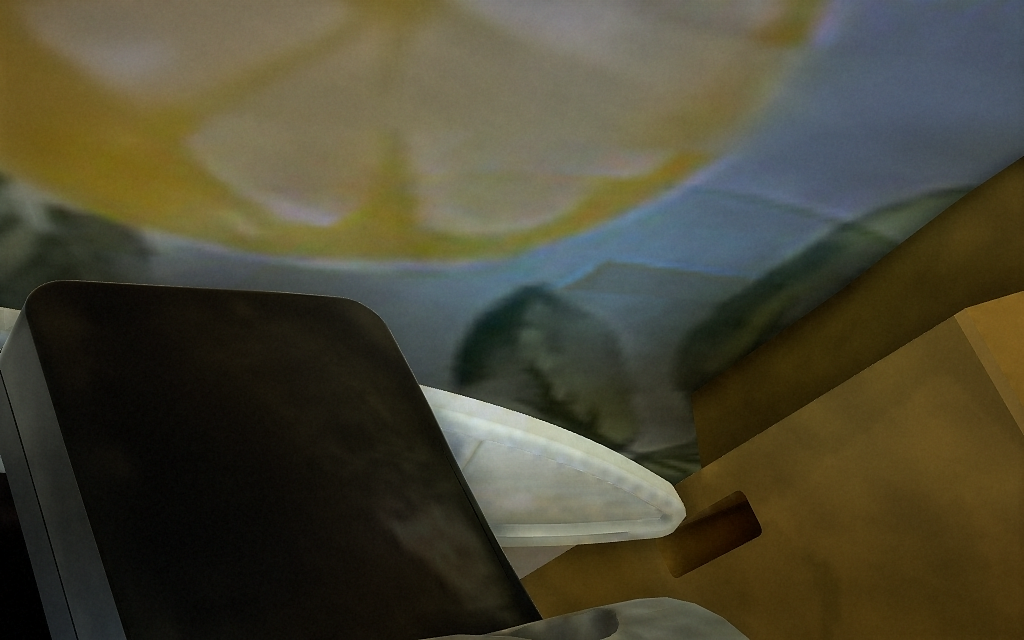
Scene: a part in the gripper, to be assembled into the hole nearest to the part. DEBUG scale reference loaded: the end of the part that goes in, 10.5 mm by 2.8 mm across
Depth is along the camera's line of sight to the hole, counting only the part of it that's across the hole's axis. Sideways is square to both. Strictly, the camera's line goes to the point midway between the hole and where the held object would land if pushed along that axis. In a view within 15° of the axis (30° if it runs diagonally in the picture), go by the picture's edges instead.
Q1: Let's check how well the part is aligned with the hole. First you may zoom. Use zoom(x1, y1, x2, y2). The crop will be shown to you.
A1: zoom(400, 200, 840, 640)
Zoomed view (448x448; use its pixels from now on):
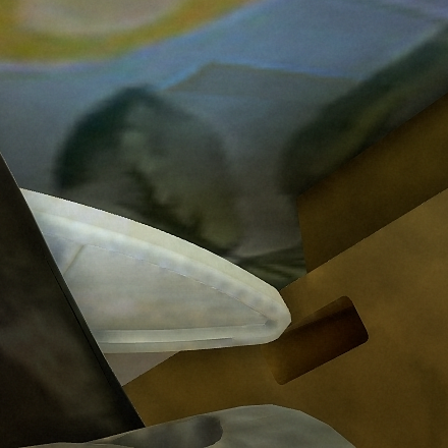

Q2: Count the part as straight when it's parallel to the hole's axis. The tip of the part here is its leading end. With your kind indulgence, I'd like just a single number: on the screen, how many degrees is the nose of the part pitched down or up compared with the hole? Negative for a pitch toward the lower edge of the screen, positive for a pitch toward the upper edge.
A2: -22°

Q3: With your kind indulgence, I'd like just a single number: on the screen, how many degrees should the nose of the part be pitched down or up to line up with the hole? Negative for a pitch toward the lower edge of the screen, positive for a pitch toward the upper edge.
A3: +22°

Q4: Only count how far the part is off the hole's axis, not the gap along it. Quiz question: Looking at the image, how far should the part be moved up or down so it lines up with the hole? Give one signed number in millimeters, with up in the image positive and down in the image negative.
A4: -2.6 mm

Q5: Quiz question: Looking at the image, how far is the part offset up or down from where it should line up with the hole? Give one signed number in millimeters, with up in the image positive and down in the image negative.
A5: +2.6 mm

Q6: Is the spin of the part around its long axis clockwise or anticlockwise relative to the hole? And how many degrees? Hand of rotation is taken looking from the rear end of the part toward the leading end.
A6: 23° anticlockwise
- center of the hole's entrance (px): [311, 342]
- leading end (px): [279, 317]
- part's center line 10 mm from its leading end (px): [177, 300]
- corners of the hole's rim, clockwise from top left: [257, 344], [347, 293], [371, 339], [278, 387]
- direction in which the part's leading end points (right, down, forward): [0.81, 0.21, 0.55]
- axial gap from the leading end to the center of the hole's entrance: 2.8 mm
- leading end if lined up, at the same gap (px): [287, 352]
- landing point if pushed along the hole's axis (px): [304, 308]
